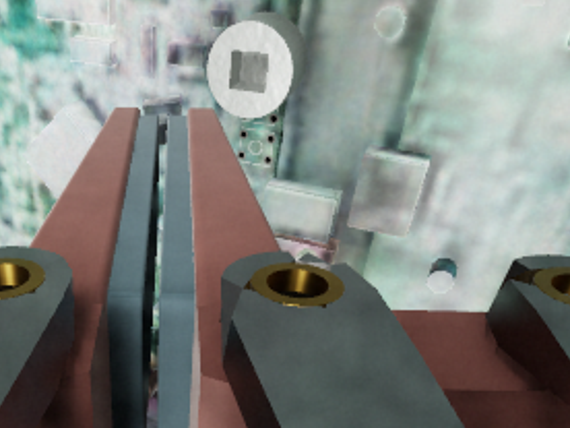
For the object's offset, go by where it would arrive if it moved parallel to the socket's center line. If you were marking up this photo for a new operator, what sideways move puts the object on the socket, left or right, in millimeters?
Right, 6.2 mm
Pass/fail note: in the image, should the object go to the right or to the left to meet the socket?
To the right
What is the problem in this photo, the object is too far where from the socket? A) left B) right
A
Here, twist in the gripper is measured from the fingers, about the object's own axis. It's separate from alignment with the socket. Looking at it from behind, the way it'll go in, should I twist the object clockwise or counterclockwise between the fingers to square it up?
clockwise
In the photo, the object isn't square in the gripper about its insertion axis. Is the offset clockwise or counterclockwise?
Counterclockwise
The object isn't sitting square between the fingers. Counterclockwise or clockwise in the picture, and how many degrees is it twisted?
Counterclockwise, 8°
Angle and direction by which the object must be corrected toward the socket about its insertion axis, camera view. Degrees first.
8° clockwise
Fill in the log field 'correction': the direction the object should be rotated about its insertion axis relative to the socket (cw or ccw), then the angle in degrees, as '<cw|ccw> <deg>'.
cw 8
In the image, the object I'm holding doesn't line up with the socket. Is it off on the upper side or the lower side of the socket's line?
lower
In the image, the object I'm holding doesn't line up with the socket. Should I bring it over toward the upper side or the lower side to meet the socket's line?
upper
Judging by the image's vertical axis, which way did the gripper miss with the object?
Down
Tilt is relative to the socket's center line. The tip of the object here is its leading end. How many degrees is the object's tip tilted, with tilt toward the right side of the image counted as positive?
-24°
